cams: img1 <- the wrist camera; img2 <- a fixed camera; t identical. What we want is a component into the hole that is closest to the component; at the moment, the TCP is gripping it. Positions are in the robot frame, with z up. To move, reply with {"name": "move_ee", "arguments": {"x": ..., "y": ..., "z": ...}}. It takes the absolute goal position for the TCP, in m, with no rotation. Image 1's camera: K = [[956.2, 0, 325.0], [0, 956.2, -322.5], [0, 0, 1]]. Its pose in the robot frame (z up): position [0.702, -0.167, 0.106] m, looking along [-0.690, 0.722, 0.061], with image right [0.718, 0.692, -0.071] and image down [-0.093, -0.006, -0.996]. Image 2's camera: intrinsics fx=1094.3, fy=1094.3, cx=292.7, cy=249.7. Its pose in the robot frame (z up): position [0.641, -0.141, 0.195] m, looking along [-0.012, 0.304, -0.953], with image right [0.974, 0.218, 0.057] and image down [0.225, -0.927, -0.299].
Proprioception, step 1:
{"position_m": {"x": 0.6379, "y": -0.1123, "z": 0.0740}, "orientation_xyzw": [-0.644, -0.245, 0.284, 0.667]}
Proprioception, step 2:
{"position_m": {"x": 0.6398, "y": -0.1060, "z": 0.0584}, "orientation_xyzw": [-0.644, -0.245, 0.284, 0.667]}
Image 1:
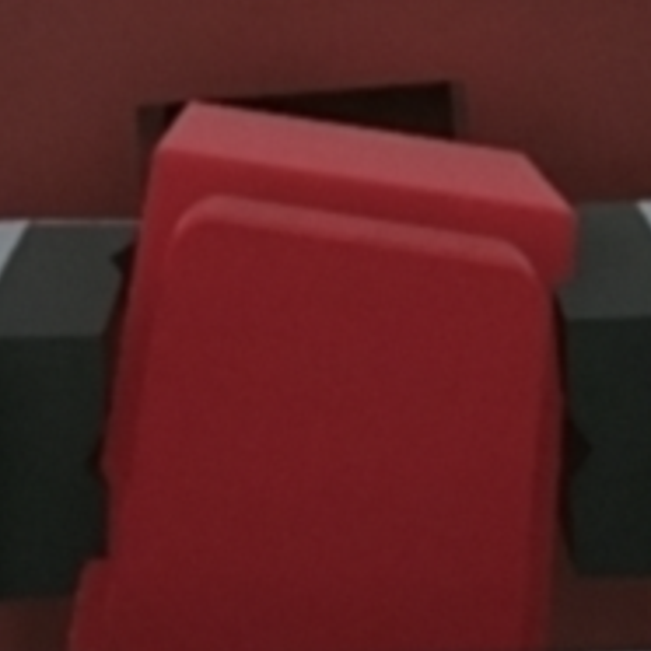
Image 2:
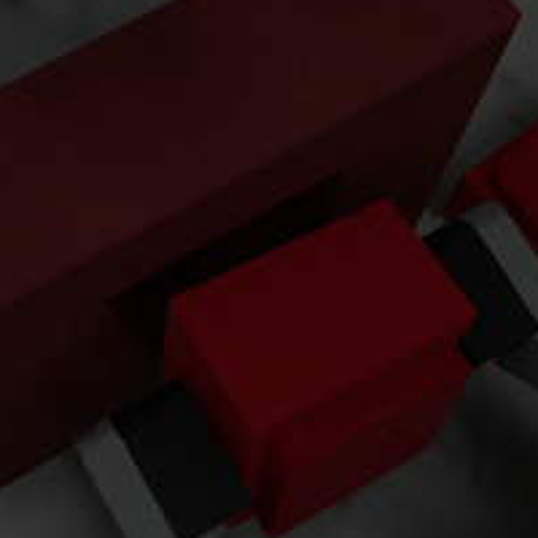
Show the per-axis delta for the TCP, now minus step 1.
{"x": 0.0019, "y": 0.0063, "z": -0.0156}
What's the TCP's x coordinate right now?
0.6398
